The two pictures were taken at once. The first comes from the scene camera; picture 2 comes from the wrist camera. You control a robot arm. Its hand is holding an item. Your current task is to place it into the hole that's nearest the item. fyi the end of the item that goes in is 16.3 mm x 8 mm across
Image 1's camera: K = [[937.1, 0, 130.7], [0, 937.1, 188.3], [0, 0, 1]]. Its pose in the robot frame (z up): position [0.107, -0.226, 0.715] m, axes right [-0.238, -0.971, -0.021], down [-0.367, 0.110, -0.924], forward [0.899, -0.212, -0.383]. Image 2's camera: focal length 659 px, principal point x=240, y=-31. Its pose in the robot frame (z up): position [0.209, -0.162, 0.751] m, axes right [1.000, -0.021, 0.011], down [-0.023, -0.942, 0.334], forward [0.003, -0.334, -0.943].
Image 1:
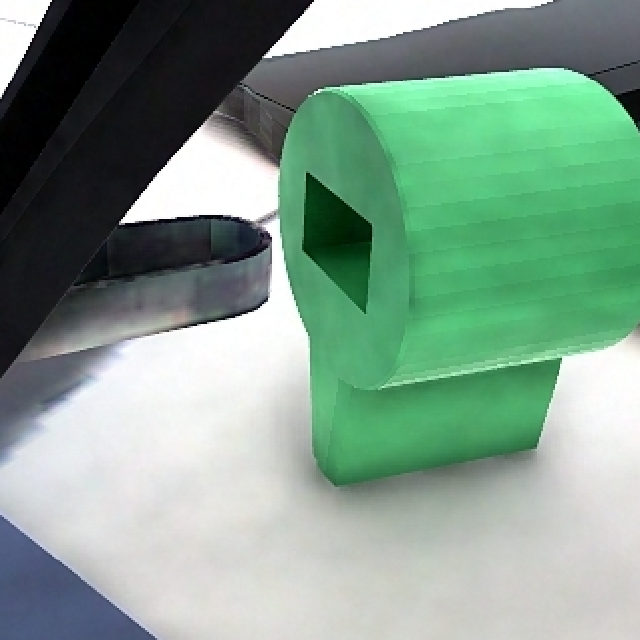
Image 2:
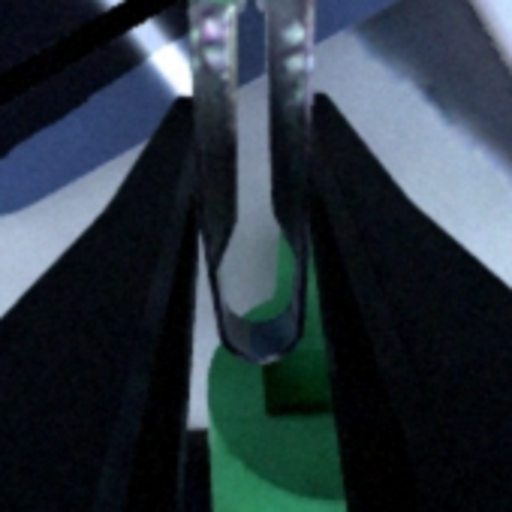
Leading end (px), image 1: x=268, y=255
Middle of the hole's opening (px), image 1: x=334, y=238
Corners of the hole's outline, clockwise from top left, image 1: x=306, y=170, x=372, y=225, x=365, y=315, x=302, y=250
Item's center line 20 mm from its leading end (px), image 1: x=122, y=276
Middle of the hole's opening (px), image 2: x=318, y=380
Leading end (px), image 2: x=261, y=345
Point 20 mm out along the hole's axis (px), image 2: x=320, y=302
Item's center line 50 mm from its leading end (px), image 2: x=256, y=110
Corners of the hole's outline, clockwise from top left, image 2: x=261, y=351, x=366, y=347, x=381, y=411, x=265, y=416
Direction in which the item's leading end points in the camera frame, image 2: [0.03, 0.94, 0.33]
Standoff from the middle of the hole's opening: 15.3 mm
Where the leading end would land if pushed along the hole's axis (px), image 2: x=261, y=404
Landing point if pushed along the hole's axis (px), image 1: x=373, y=241
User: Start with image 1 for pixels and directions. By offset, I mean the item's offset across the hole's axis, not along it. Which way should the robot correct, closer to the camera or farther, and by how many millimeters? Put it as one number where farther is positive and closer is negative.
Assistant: +12.5 mm
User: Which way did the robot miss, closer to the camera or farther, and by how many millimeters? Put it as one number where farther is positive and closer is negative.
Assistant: -12.5 mm
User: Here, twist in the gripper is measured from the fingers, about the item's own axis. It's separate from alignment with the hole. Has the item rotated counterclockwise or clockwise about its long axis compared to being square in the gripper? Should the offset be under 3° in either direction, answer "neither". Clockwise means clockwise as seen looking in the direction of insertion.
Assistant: neither
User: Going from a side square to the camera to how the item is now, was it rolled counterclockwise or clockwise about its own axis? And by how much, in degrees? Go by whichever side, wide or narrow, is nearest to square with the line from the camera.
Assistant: Clockwise, 27°
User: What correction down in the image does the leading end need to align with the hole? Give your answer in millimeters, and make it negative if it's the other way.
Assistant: -1.2
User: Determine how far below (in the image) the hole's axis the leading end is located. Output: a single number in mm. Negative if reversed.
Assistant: 1.2
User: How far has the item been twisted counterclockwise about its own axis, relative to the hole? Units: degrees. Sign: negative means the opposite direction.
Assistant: 0
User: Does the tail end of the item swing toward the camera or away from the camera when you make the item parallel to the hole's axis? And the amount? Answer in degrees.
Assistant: 0°
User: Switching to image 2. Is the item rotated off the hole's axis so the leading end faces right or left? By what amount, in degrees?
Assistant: 0°
